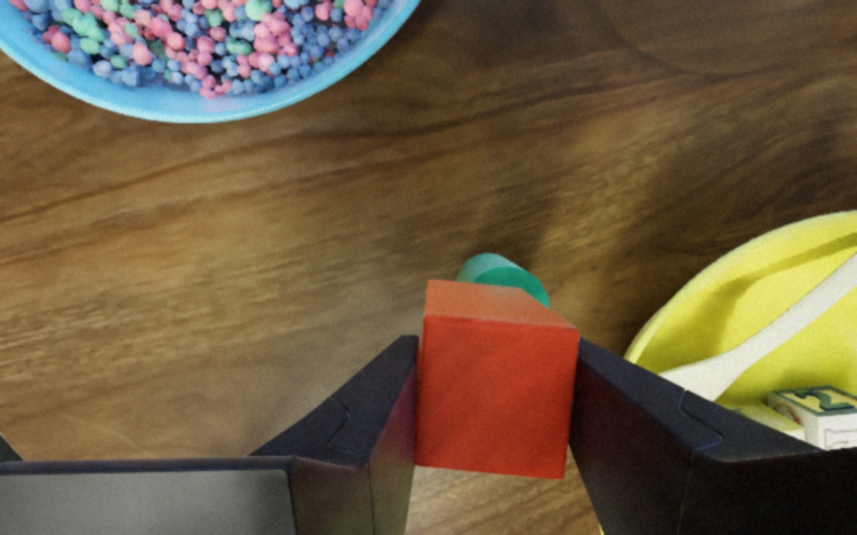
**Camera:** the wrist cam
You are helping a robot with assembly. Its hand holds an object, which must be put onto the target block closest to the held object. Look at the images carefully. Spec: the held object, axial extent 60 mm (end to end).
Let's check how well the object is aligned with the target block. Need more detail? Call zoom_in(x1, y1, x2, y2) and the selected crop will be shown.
zoom_in(360, 220, 610, 470)
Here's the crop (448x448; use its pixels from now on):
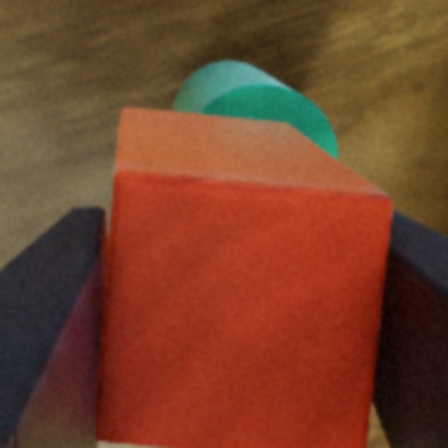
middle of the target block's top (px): [261, 160]
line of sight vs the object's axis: 13°
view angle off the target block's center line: 13°
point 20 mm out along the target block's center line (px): [279, 181]
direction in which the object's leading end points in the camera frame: [0.01, -0.08, 1.00]
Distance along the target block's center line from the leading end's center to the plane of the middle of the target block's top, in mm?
Can't tell exactly when looking along the axis: about 3 to 20 mm. A look from the side would help.
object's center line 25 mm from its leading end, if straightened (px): [213, 236]
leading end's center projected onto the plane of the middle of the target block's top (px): [193, 184]
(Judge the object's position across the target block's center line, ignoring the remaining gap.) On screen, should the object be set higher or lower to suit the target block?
higher
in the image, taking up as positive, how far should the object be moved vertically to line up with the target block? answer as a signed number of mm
+4.5 mm
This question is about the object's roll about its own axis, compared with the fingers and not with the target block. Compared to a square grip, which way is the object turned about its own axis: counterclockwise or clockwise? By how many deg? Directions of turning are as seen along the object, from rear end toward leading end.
6° clockwise
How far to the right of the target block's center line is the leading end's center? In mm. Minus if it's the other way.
-12.5
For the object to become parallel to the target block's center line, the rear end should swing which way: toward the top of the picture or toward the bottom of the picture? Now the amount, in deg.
0°
